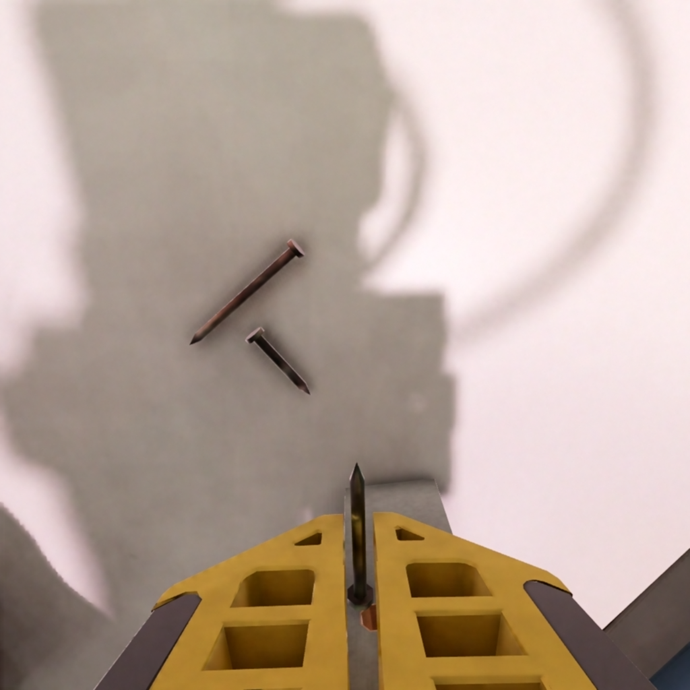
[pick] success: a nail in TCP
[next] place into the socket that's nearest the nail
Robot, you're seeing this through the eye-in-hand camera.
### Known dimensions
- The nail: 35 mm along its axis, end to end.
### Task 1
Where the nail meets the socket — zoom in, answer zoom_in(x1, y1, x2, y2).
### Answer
zoom_in(220, 420, 490, 690)
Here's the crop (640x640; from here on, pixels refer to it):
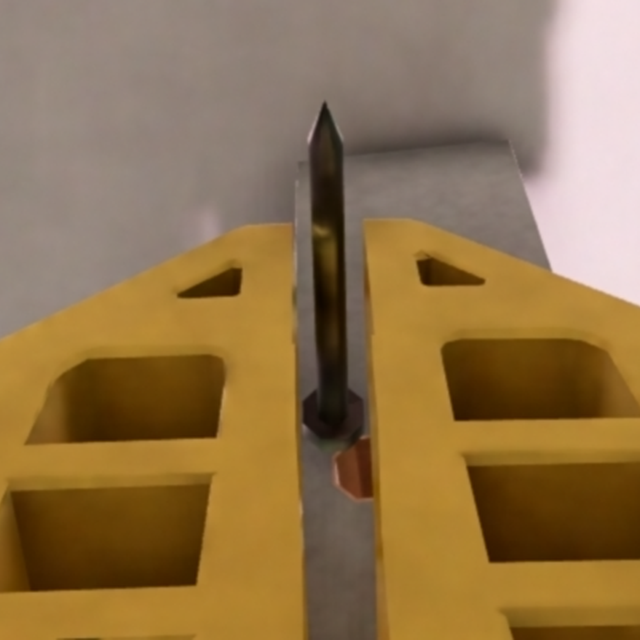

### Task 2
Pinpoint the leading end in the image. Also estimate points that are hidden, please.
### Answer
(333, 423)

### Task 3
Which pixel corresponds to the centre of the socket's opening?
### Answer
(369, 466)

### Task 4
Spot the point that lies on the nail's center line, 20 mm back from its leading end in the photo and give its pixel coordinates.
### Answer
(328, 249)

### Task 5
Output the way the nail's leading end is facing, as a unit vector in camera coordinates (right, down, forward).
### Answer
[0.03, 0.94, 0.35]

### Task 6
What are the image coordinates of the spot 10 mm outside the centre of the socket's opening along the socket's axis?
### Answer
(357, 381)

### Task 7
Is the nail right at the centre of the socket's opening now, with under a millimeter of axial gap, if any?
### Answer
No

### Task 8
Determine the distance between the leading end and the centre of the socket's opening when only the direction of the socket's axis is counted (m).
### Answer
0.0073

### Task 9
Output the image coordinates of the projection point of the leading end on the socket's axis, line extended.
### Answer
(361, 405)

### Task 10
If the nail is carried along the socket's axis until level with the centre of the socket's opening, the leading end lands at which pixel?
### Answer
(342, 485)

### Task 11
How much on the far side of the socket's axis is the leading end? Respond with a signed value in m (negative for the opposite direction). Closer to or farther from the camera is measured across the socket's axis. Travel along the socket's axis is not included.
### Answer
-0.0015

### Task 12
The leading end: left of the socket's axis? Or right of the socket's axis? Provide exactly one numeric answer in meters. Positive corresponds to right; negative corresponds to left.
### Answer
-0.0027

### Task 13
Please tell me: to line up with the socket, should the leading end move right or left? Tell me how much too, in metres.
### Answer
0.0027 m right

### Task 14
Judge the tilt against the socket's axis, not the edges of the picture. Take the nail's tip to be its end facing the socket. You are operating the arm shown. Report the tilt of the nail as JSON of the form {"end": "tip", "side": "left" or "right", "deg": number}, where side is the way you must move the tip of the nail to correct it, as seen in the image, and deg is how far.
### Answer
{"end": "tip", "side": "right", "deg": 5}

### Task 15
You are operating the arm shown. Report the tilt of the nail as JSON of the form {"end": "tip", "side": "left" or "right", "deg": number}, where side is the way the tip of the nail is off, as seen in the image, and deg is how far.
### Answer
{"end": "tip", "side": "left", "deg": 5}

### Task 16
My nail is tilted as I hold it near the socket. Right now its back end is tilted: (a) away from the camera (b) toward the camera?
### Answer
b

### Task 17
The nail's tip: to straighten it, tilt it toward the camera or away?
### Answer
Toward, by 5°.
